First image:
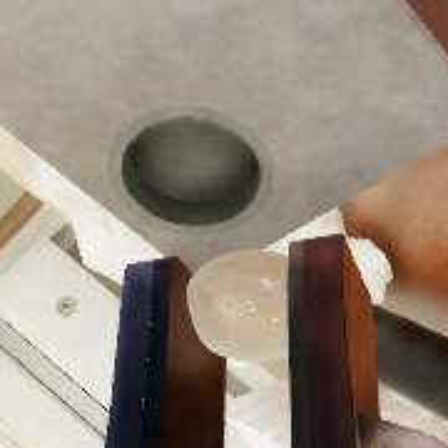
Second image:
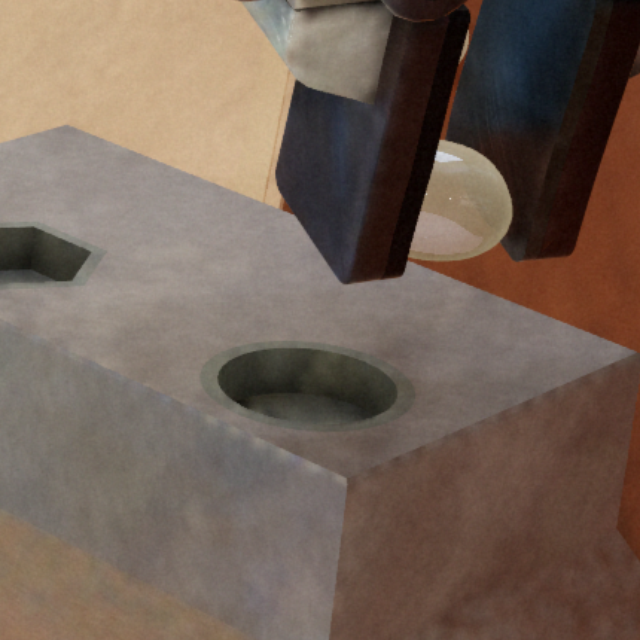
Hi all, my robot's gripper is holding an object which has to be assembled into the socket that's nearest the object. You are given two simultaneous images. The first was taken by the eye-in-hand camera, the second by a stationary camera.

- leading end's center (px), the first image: (257, 281)
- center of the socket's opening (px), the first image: (191, 175)
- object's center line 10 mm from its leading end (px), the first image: (253, 343)
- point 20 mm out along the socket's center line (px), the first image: (175, 266)
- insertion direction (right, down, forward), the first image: [0.02, -0.69, 0.72]
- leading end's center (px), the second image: (424, 231)
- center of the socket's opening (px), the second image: (307, 384)
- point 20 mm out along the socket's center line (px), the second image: (325, 228)
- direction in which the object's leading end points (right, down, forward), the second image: [-0.11, 0.86, 0.50]
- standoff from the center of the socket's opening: 21 mm
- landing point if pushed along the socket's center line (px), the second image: (403, 393)
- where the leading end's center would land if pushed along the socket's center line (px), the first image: (264, 185)

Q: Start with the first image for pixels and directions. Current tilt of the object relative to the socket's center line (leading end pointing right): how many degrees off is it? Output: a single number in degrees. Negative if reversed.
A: -1.5

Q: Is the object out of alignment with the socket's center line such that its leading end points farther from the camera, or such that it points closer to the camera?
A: closer

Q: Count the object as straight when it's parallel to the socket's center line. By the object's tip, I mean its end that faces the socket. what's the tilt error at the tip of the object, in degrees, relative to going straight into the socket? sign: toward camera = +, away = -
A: +8.0°

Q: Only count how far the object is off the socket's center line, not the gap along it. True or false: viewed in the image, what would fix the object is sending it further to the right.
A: False

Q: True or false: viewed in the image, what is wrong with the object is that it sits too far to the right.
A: True
